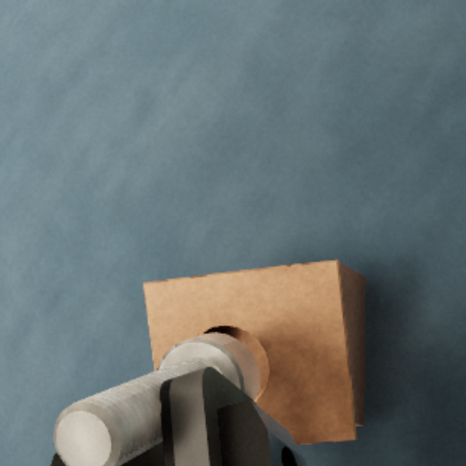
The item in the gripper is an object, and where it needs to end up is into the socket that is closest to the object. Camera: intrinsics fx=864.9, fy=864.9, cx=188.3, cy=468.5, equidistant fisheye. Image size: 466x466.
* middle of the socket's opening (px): (225, 369)
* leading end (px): (218, 376)
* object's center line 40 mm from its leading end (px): (116, 425)
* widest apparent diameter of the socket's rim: 88 px
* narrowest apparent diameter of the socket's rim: 87 px
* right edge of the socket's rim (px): (269, 370)
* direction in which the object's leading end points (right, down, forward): [0.37, -0.26, 0.89]
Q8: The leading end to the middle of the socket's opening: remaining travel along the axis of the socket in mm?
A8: Hard to tell when looking along the axis: probably 1 to 18 mm. A look from the side would help.
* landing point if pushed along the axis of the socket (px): (227, 367)
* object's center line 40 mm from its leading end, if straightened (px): (181, 413)
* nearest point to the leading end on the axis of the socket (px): (215, 378)
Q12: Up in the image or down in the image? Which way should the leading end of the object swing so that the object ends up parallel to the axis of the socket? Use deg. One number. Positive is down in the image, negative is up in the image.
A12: 2.9
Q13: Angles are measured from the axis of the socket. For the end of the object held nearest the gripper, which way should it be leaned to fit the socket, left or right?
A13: right
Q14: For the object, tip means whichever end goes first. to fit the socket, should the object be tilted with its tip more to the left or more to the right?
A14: left
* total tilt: 13.1°
